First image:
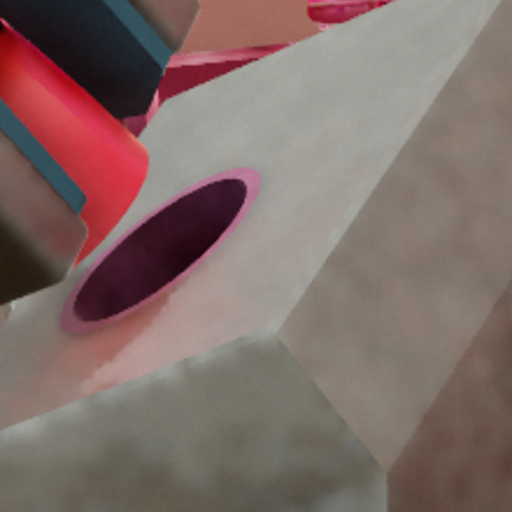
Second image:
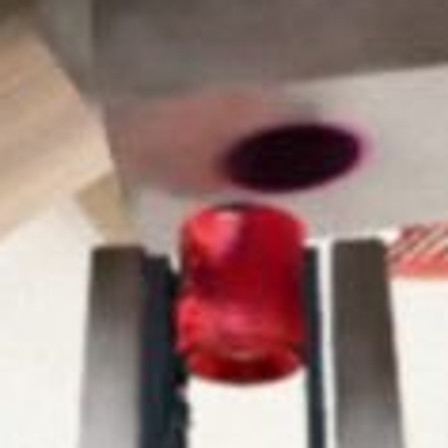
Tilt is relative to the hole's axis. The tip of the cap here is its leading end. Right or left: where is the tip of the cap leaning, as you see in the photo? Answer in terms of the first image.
right
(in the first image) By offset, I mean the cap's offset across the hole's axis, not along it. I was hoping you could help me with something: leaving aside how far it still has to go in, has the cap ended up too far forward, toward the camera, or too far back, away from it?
forward
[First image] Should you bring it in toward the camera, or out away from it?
Out away from it
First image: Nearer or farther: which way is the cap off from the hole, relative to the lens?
Nearer
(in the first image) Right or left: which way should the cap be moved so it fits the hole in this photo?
right
